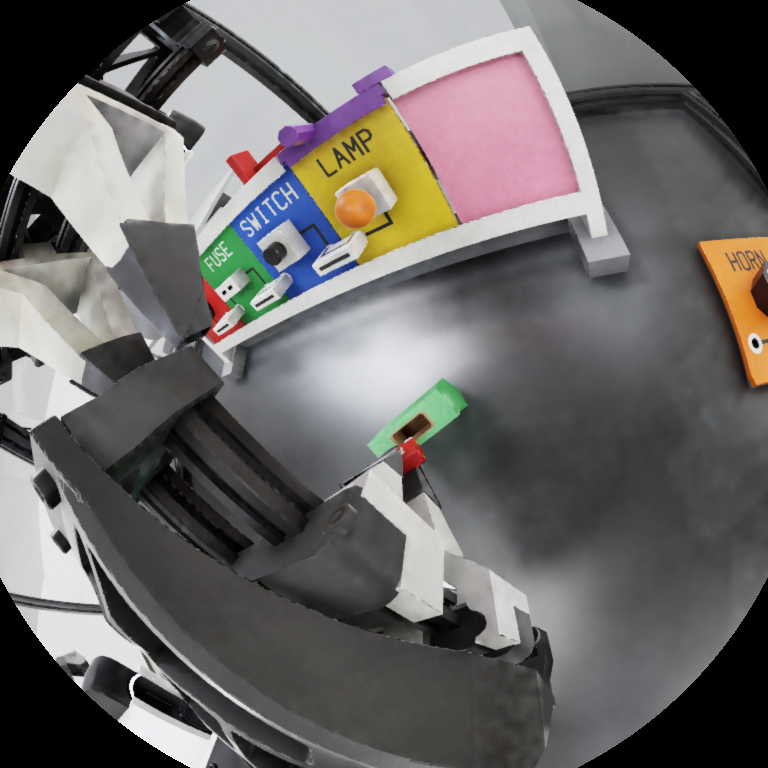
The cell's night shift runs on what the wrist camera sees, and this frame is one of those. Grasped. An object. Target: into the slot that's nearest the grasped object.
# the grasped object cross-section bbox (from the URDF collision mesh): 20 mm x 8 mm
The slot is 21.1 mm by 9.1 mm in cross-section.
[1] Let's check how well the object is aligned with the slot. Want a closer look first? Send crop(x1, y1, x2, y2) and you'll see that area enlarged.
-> crop(350, 400, 450, 500)
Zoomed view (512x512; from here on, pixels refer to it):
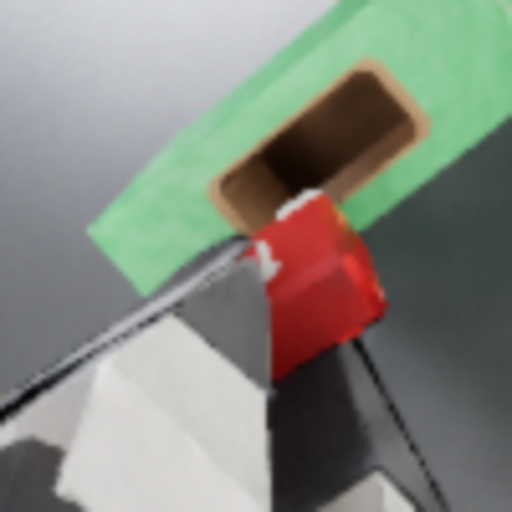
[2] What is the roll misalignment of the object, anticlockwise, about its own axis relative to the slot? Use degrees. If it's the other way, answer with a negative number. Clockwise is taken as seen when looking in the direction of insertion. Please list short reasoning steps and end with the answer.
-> Across its leading end, its midline runs from (181, 272) to (315, 187)
Matched to the slot, that would run from (189, 280) to (307, 178)
So it's rolled about 9° clockwise
Final answer: -9
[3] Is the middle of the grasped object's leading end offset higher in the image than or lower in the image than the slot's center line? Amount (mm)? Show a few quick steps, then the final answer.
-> Leading end at (248, 230), slot at (316, 160)
Gap along the axis ≈ 5.3 mm
Pushed straight in, it lands at (260, 211)
Its miss has a component of 56.4 px toward the bottom of the picture
Scale that way ≈ 9.15 px/mm
Offset = 56.4 / 9.15 = 6.2 mm
Final answer: Lower, 6.2 mm
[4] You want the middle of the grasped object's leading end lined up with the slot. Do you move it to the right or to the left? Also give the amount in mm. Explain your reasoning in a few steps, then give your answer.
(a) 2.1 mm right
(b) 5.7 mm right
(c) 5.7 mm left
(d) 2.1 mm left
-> Leading end at (248, 230), slot at (316, 160)
Gap along the axis ≈ 5.3 mm
Pushed straight in, it lands at (260, 211)
Its miss has a component of 55.0 px to the left
Scale that way ≈ 9.62 px/mm
Offset = 55.0 / 9.62 = 5.7 mm
Final answer: b
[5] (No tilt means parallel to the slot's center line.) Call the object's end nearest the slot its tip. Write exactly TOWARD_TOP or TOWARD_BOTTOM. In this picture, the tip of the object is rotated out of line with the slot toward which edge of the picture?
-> TOWARD_TOP
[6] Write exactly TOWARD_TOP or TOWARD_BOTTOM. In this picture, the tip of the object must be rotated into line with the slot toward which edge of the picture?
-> TOWARD_BOTTOM
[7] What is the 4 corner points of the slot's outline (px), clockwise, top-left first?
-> (212, 186), (365, 63), (424, 132), (270, 251)
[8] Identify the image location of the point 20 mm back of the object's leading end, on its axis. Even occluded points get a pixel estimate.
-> (267, 324)
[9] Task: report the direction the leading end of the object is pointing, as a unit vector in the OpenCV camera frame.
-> [-0.04, -0.22, 0.97]
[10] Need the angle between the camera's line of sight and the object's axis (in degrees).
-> 25°
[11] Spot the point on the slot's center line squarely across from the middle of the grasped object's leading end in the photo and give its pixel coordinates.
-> (305, 178)
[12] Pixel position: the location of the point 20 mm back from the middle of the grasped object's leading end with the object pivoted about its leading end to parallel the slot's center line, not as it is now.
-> (192, 312)
